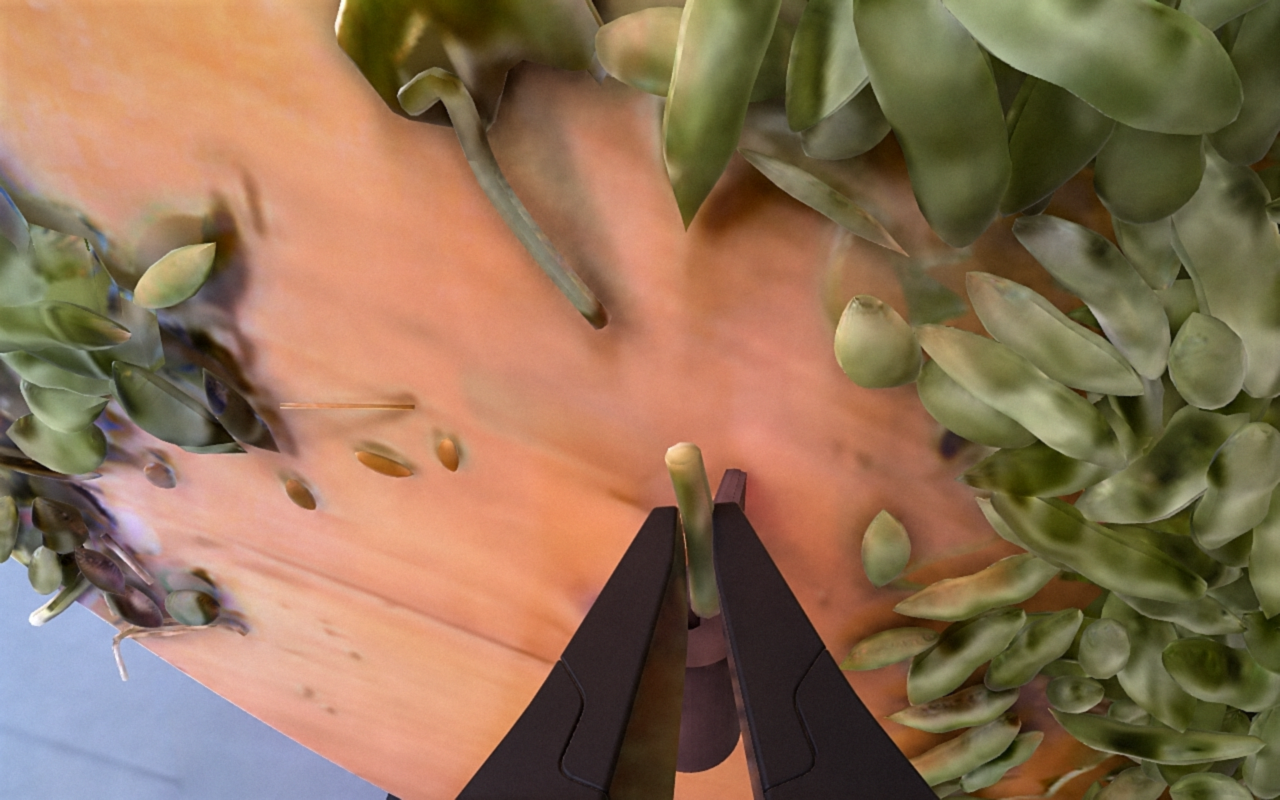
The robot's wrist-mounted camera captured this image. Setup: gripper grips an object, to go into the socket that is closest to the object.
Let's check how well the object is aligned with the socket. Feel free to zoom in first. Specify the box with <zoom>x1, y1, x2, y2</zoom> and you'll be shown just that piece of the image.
<zoom>560, 470, 800, 710</zoom>
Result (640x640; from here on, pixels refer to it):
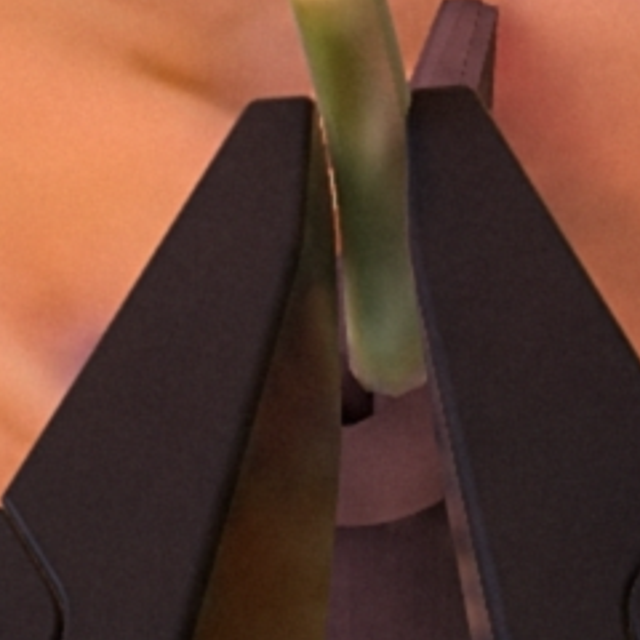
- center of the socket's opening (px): [340, 388]
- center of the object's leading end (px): [391, 365]
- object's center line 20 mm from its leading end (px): [357, 143]
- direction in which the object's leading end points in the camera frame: [0.15, 0.82, 0.55]
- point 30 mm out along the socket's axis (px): [339, 57]
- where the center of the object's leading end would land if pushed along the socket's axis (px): [390, 430]

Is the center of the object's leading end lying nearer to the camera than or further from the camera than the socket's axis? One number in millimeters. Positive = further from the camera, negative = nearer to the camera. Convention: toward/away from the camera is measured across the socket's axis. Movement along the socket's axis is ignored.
-3.3

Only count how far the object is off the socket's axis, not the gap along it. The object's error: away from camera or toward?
Toward the camera.

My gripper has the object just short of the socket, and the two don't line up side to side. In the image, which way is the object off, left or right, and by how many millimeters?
Right, 3.4 mm

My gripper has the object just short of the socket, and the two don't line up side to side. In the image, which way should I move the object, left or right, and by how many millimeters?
Left, 3.4 mm

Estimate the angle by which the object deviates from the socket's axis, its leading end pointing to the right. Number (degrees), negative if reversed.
6.6
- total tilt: 6.6 degrees
